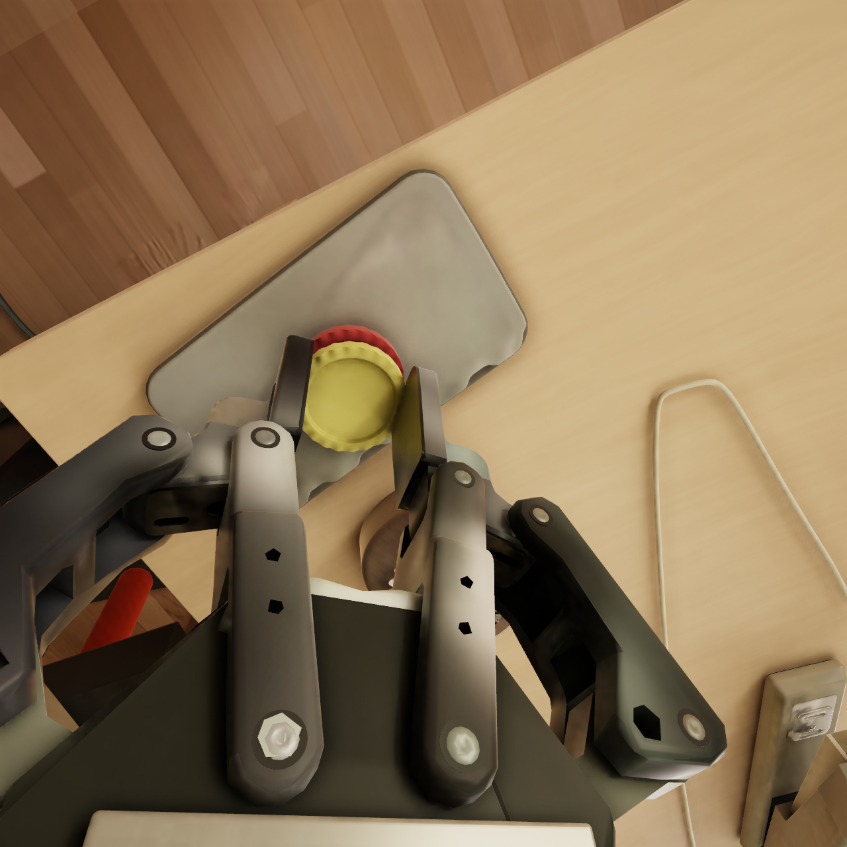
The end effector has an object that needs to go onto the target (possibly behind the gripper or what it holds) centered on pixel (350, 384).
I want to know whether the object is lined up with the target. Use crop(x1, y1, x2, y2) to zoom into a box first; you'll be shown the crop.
crop(240, 340, 450, 550)
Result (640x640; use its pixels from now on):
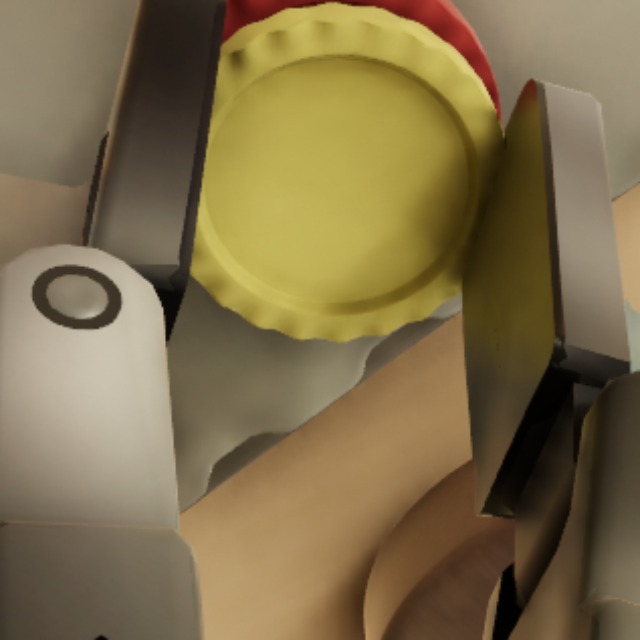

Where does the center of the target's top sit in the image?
[335, 134]

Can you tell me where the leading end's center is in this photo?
[335, 164]

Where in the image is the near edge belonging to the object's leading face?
[318, 1]

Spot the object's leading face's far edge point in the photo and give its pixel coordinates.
[350, 314]

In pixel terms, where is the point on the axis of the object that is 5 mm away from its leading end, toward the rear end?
[338, 185]

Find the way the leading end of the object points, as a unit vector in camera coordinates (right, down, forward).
[-0.17, -0.42, 0.89]

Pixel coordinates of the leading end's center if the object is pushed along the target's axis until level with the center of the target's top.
[334, 158]

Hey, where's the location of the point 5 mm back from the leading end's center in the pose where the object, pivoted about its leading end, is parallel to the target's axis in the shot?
[337, 184]

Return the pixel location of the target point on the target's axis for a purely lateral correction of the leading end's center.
[336, 140]

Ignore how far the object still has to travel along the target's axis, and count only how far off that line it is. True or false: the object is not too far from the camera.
False

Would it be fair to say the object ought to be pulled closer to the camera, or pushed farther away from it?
pulled

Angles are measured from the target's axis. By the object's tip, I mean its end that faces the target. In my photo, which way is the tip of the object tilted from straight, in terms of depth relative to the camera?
Toward the camera

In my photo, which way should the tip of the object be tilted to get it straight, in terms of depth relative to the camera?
Away from the camera

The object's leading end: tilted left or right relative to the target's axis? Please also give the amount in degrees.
left, 1°
